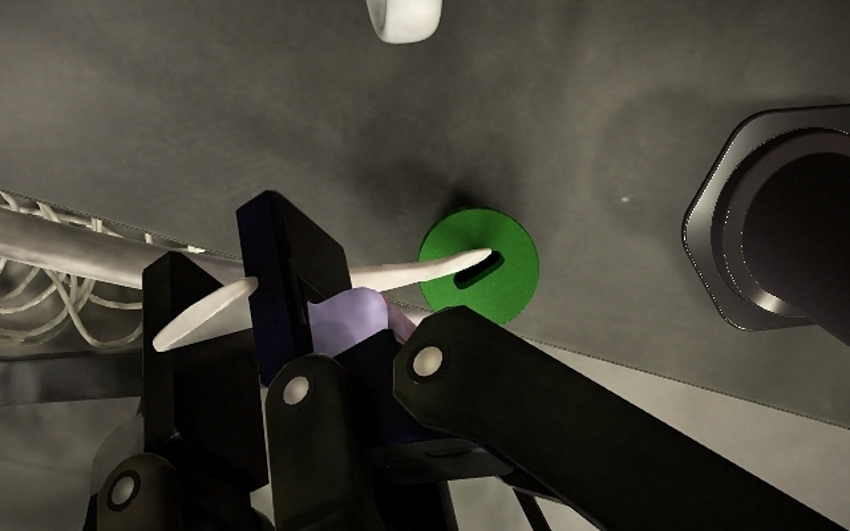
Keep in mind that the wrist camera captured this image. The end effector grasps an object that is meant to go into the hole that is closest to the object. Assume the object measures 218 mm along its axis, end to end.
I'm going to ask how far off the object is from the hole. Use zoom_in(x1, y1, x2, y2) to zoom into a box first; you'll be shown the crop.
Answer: zoom_in(420, 190, 560, 330)
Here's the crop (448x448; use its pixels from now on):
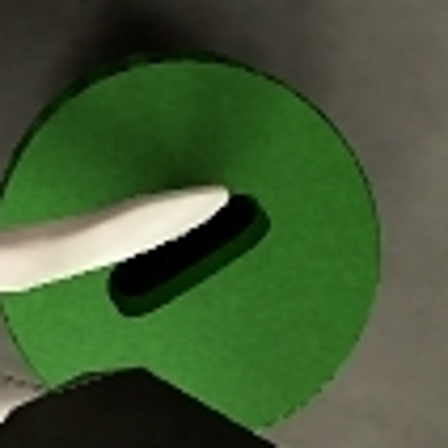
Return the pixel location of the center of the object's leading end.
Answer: (200, 214)
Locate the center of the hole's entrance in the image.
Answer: (185, 252)
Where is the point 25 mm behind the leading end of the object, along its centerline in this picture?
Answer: (155, 224)
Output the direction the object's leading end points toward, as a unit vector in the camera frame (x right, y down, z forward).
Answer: [0.25, -0.05, 0.97]
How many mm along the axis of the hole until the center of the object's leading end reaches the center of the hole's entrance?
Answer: Unclear from nearly end-on: probably 0 to 29 mm. A side view would help.
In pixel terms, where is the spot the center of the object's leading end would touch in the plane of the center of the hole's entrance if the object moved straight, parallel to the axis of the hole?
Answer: (200, 214)
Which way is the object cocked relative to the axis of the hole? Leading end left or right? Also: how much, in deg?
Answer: right, 12°
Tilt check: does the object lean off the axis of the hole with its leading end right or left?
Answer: right
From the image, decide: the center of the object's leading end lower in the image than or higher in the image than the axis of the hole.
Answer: higher
